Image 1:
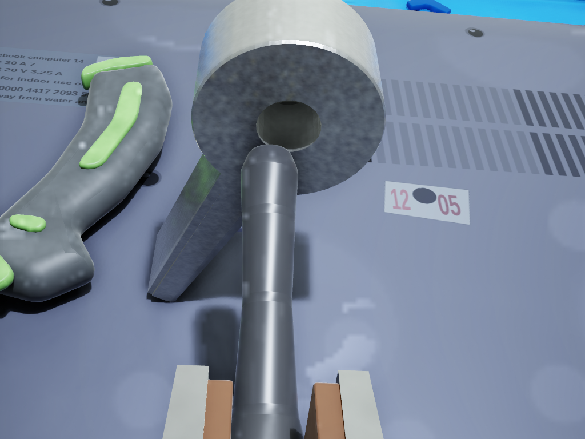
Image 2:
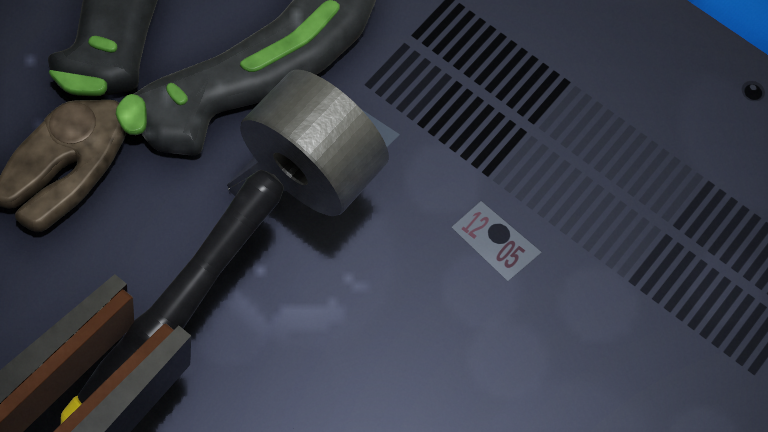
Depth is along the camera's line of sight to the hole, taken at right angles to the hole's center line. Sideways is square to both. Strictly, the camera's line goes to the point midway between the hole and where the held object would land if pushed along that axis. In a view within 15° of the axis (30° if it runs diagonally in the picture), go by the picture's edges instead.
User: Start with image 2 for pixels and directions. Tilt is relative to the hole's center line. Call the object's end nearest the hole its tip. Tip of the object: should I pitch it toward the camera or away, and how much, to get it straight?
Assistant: Away, 16°
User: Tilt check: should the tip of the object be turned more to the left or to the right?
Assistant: right
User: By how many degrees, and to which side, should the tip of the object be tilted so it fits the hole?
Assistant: 6° to the right
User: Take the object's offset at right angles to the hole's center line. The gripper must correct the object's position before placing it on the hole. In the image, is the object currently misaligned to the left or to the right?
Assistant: To the left
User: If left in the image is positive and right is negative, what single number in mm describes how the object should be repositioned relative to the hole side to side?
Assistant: -1.7 mm
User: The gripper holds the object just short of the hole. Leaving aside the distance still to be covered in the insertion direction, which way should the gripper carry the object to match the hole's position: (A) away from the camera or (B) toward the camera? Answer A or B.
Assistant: B
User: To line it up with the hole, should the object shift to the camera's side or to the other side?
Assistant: the camera's side
